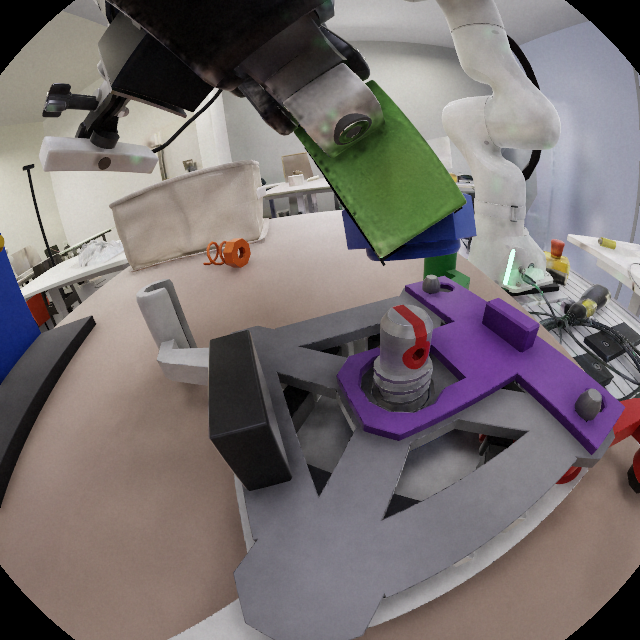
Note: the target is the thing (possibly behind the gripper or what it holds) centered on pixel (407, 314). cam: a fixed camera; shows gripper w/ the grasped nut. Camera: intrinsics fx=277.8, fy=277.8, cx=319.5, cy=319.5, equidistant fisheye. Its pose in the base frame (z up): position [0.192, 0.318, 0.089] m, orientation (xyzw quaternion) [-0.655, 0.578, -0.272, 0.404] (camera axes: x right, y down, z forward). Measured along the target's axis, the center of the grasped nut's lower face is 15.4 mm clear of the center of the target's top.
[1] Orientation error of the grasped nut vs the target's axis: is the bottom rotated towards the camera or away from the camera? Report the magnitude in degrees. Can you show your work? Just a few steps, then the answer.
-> Bottom at [414, 255]
10 mm back along its center line: [409, 221]
If it were straight, that would be at [414, 221]
The difference has a component of 1.9 px away from the camera
At about 0.74 px/mm, that's 1.9 / 0.74 = 2.6 mm
Its upper end leans asin(2.6 / 10) = 15° that way, so its bottom points towards the camera
So: 15° towards
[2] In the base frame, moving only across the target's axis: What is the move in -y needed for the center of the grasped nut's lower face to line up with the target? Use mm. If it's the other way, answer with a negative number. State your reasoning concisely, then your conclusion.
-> Move right ≈ -1.3 mm, along [-0.12, -0.99, 0.00]
Move away from the camera ≈ -8.1 mm, along [0.99, -0.12, 0.00]
y: -1.3 × -0.99 + -8.1 × -0.12 = 2.3 mm
So: -2.3
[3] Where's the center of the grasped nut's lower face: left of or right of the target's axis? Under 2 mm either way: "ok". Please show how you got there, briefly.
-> Bottom at [414, 255], target at [407, 314]
Gap along the axis ≈ 15.4 mm
Pushed straight on, it lands at [412, 301]
Its miss has a component of 4.2 px right
Scale that way ≈ 3.24 px/mm
Offset = 4.2 / 3.24 = 1.3 mm
So: ok
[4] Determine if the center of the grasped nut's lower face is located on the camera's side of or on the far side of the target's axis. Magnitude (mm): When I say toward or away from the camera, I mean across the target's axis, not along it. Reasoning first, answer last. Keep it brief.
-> Bottom at [414, 255], target at [407, 314]
Gap along the axis ≈ 15.4 mm
Pushed straight on, it lands at [412, 301]
Its miss has a component of 13.2 px away from the camera
Scale that way ≈ 1.63 px/mm
Offset = 13.2 / 1.63 = 8.1 mm
So: 8.1 mm to the far side
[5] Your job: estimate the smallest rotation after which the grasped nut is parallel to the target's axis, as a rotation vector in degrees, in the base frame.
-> [7, -16, 0]
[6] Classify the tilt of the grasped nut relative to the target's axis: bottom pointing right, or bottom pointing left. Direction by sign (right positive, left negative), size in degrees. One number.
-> 8
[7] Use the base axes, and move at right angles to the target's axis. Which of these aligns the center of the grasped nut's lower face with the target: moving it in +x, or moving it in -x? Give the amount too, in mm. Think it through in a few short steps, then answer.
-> Move right ≈ -1.3 mm, along [-0.12, -0.99, 0.00]
Move away from the camera ≈ -8.1 mm, along [0.99, -0.12, 0.00]
x: -1.3 × -0.12 + -8.1 × 0.99 = -7.9 mm
So: 7.9 mm -x
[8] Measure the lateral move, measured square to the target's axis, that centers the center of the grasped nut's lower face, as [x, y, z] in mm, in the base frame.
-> [-7.8, 2.3, 0.0]
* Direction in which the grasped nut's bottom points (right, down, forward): [0.17, 0.95, 0.26]
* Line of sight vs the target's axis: 59°
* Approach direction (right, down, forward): [0.11, 0.84, 0.53]
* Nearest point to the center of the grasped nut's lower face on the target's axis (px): [409, 264]
